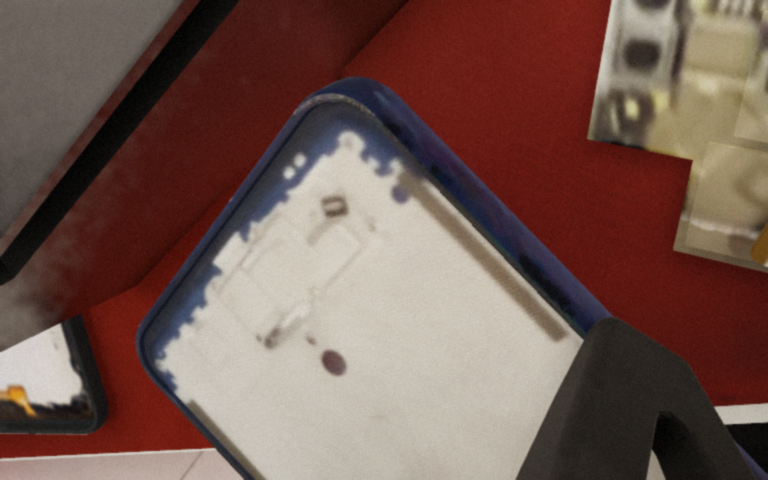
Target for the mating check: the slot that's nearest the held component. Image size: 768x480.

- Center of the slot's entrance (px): (95, 157)
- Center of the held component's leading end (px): (222, 219)
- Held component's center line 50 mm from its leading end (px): (437, 445)
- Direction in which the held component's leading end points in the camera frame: [-0.69, -0.72, 0.05]
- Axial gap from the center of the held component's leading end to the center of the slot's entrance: 19 mm
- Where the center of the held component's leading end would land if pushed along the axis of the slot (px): (152, 129)
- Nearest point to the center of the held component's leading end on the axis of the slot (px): (169, 251)
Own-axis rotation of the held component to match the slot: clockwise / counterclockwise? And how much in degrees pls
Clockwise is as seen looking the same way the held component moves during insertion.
Clockwise, 7°
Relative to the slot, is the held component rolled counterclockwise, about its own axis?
Yes
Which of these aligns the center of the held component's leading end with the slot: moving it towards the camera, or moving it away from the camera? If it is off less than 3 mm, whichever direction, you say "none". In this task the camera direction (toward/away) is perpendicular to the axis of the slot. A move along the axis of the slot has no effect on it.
Towards
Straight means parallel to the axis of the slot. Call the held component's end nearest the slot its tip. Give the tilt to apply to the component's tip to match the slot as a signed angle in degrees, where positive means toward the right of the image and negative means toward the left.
+5°
